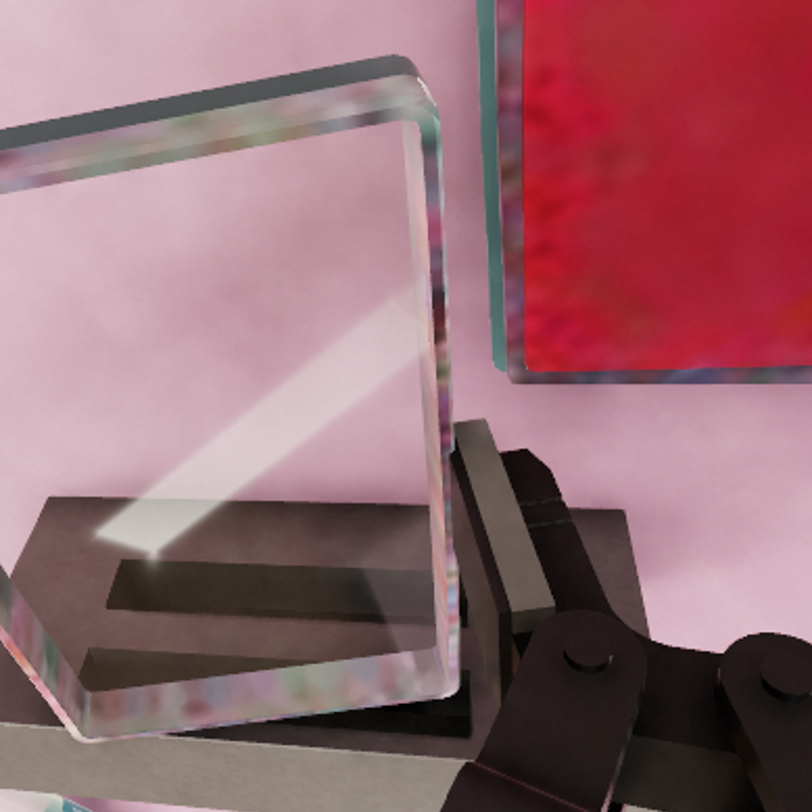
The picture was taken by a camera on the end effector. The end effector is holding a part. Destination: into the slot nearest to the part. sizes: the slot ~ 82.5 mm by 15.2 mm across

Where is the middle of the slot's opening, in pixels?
(265, 689)
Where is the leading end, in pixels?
(264, 698)
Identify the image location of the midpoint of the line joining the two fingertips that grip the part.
(202, 494)
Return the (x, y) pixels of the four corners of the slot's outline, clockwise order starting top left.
(88, 647), (471, 670), (472, 738), (66, 708)
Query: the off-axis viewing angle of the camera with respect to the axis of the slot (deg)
35.1 degrees
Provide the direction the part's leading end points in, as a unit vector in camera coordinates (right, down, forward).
[0.13, 0.71, 0.69]
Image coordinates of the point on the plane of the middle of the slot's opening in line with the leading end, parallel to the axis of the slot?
(265, 705)
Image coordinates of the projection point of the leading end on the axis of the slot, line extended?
(264, 683)
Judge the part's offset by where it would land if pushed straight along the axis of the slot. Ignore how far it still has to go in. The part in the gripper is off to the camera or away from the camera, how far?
To the camera, 3.5 mm.
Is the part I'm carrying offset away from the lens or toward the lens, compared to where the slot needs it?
It's offset toward the lens.
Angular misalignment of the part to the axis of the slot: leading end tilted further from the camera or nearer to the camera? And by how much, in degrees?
Further, 7.4 degrees
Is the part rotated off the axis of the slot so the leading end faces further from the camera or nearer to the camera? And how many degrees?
Further, 7.4 degrees
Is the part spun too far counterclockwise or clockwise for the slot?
Counterclockwise
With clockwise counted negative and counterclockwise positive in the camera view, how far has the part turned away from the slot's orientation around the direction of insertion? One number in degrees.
+12.5°
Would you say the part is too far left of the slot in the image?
Yes
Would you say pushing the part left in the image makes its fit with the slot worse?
Yes
